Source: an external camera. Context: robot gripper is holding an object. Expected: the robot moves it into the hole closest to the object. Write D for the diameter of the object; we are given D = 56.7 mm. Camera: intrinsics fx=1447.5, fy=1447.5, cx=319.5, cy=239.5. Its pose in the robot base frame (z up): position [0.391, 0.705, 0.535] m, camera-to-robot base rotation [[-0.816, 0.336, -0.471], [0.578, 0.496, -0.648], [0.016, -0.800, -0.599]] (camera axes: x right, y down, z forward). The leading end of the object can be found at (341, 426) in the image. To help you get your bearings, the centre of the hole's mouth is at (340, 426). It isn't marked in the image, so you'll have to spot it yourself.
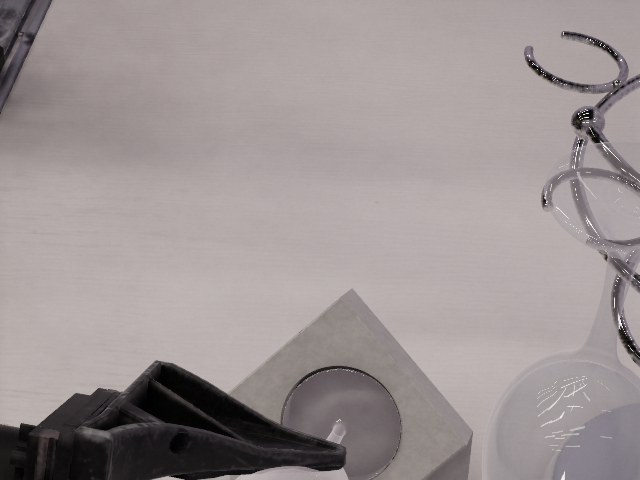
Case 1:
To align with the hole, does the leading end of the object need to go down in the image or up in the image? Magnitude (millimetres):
1 mm down
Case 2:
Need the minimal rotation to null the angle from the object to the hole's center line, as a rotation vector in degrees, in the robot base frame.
[1, 2, -3]
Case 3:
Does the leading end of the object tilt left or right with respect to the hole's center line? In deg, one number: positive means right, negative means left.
-4
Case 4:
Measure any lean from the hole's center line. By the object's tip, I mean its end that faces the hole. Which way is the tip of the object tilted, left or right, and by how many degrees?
Left, 4 degrees
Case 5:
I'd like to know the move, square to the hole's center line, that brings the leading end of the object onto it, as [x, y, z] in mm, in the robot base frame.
[1.0, -0.6, -0.7]
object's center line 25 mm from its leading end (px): (334, 439)
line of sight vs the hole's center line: 18 deg
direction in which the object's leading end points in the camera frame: [0.14, -0.11, 0.98]
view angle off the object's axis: 15 deg
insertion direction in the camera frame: [0.21, -0.11, 0.97]
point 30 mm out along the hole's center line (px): (327, 441)
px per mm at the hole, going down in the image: 2.0
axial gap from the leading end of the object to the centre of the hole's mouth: 3 mm
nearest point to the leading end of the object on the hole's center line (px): (338, 428)
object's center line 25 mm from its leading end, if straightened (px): (330, 439)
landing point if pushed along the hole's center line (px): (342, 425)
